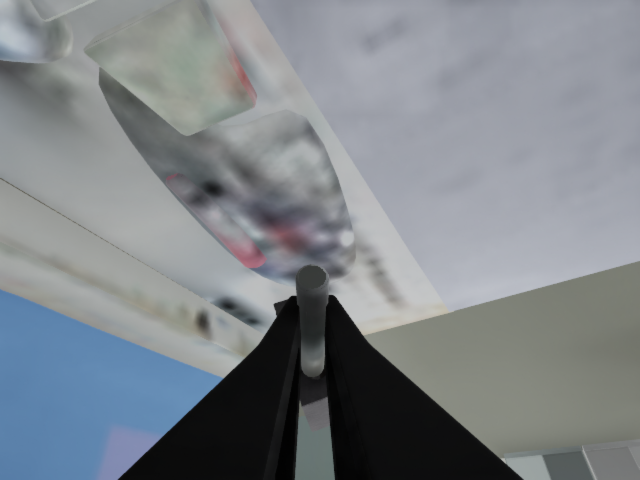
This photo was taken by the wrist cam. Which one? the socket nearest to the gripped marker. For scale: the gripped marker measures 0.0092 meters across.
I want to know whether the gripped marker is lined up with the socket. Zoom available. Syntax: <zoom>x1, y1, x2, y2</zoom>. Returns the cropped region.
<zoom>260, 300, 360, 400</zoom>
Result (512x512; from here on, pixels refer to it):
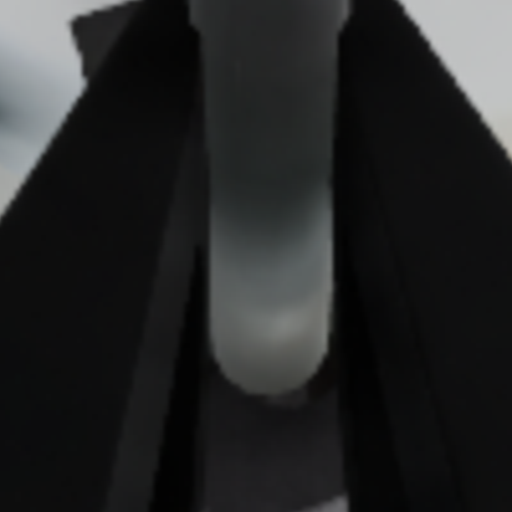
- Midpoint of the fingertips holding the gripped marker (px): (269, 50)
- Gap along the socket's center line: 0.06 cm
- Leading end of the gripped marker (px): (269, 341)
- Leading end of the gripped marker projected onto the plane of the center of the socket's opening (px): (270, 343)
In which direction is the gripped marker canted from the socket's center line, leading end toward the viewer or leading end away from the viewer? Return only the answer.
Away
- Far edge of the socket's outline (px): (275, 279)
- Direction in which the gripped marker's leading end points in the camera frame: [-0.01, 0.64, 0.77]
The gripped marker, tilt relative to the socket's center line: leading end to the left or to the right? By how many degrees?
5° left
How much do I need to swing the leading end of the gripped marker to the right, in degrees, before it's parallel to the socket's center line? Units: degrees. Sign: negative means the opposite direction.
5
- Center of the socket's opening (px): (289, 341)
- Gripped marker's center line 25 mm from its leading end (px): (269, 208)
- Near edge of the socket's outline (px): (304, 406)
